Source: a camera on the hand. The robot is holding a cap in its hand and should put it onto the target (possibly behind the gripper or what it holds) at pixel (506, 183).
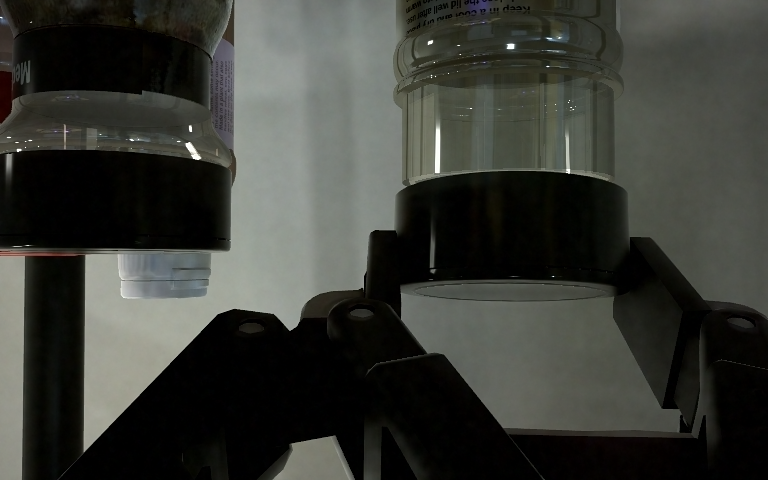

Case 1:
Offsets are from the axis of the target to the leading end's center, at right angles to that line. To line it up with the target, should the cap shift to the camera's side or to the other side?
the other side
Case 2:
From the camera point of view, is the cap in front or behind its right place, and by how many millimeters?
In front, 3.9 mm
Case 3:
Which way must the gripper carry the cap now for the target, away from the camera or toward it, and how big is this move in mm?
Away from the camera, 3.9 mm.
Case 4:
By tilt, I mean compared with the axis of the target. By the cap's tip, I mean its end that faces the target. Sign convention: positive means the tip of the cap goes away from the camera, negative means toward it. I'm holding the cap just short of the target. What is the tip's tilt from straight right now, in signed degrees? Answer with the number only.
7
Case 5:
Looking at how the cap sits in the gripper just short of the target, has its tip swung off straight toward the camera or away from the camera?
Its tip has swung 7° away from the camera.
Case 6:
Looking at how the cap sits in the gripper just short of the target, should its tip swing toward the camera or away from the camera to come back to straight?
Its tip should swing 7° toward the camera.
